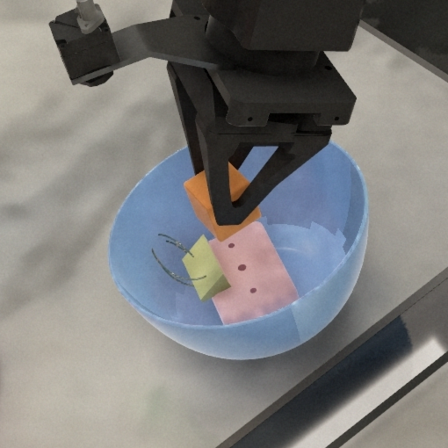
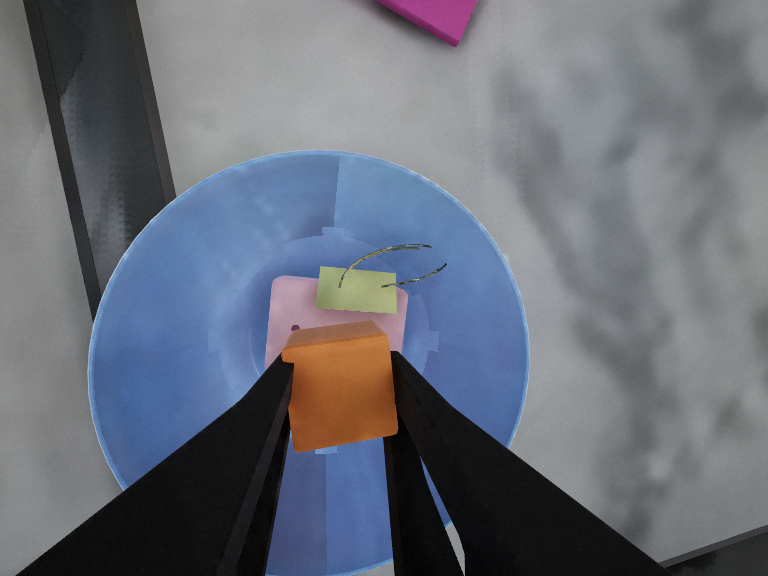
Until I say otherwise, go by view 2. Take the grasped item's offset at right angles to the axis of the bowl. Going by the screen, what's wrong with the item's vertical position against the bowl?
It's high

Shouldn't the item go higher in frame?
No

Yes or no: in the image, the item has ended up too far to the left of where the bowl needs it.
No

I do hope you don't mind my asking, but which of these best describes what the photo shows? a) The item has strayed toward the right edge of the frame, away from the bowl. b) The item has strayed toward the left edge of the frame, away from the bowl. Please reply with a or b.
a

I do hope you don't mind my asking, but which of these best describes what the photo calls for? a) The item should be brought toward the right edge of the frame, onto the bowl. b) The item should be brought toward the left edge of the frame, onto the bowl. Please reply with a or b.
b
